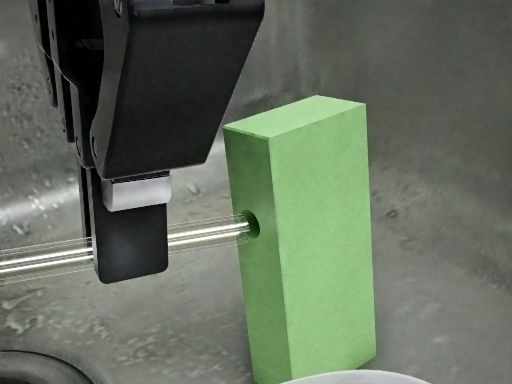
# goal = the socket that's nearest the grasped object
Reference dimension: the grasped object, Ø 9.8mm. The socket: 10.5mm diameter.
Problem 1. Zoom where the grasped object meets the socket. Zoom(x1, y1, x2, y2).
zoom(130, 160, 290, 320)
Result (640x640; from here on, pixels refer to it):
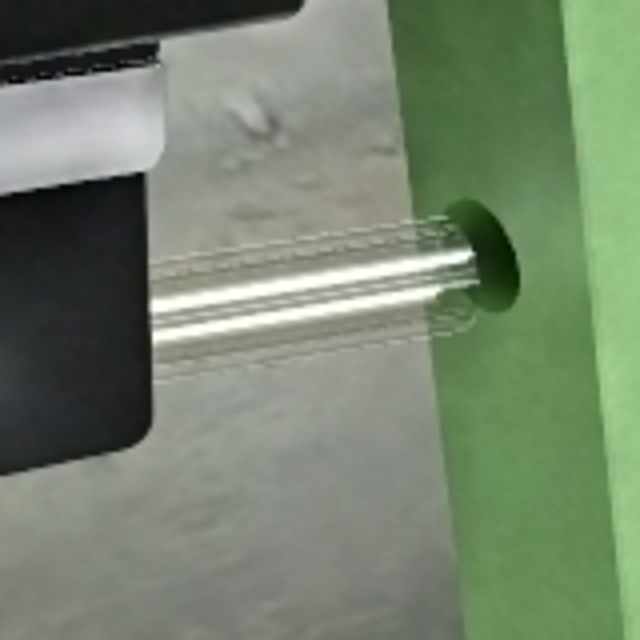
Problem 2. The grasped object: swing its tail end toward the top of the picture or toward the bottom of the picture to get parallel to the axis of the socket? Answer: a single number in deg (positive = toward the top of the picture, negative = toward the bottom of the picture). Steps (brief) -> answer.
Leading end at x=456, y=273
20 mm back along its center line: x=232, y=309
If it were straight, that would be at x=262, y=359
The difference has a component of 58.0 px toward the top of the picture
At about 12.4 px/mm, that's 58.0 / 12.4 = 4.7 mm
Its tail end leans asin(4.7 / 20) = 14° that way, so its leading end points toward the bottom of the picture
So: -14
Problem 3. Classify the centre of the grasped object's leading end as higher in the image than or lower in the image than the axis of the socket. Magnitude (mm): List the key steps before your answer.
Leading end at x=456, y=273, socket at x=479, y=255
Gap along the axis ≈ 2.8 mm
Pushed straight in, it lands at x=482, y=262
Its miss has a component of 6.7 px toward the bottom of the picture
Scale that way ≈ 11.79 px/mm
Offset = 6.7 / 11.79 = 0.6 mm
So: Lower, 0.6 mm
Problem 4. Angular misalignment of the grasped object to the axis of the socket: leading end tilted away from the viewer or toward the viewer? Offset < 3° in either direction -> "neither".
Toward
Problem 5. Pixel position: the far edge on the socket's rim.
x=449, y=269
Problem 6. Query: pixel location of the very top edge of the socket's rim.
x=454, y=199
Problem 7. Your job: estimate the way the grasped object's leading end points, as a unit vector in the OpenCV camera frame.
[0.90, -0.12, 0.42]
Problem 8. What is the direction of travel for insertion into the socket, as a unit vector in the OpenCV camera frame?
[0.77, -0.31, 0.56]
